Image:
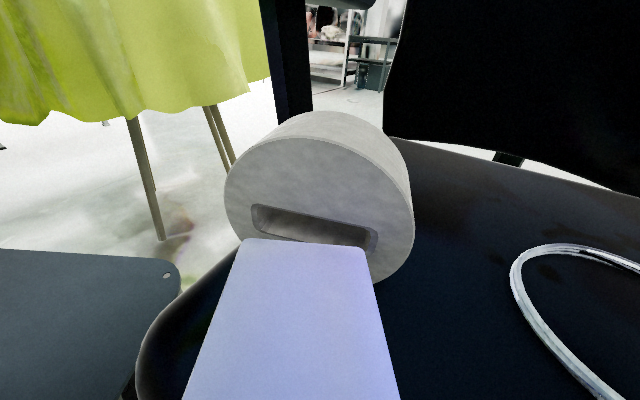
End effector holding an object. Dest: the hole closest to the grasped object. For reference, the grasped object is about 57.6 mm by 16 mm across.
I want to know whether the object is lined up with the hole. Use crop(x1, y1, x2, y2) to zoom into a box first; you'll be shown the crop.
crop(140, 120, 420, 400)
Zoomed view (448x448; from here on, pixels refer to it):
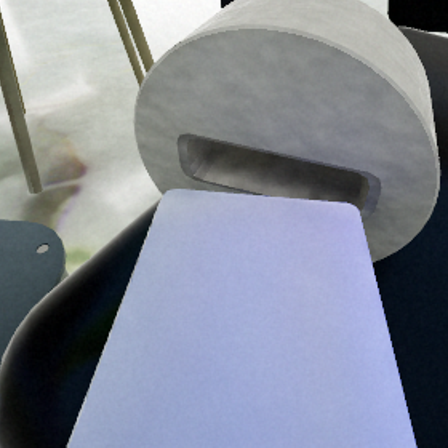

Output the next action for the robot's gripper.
Tilt the object's tail end 14° to the left and 6° away from the viewer, pivoting on its leading end. Turn it 4° anticlockwise, as seen from its tail end. Move the object 1.5 mm toward the viewer. Then guide it straight in.
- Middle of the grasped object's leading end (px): (262, 209)
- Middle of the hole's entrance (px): (273, 176)
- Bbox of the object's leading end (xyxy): [166, 184, 357, 231]
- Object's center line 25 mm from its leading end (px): (257, 286)
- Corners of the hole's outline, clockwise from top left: (185, 135), (372, 176), (361, 217), (190, 177)
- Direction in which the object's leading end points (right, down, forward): [-0.02, -0.56, 0.83]
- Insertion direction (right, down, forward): [0.25, -0.56, 0.79]
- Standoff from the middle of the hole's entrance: 12.8 mm
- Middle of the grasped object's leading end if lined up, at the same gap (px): (261, 205)
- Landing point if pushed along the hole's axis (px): (274, 180)
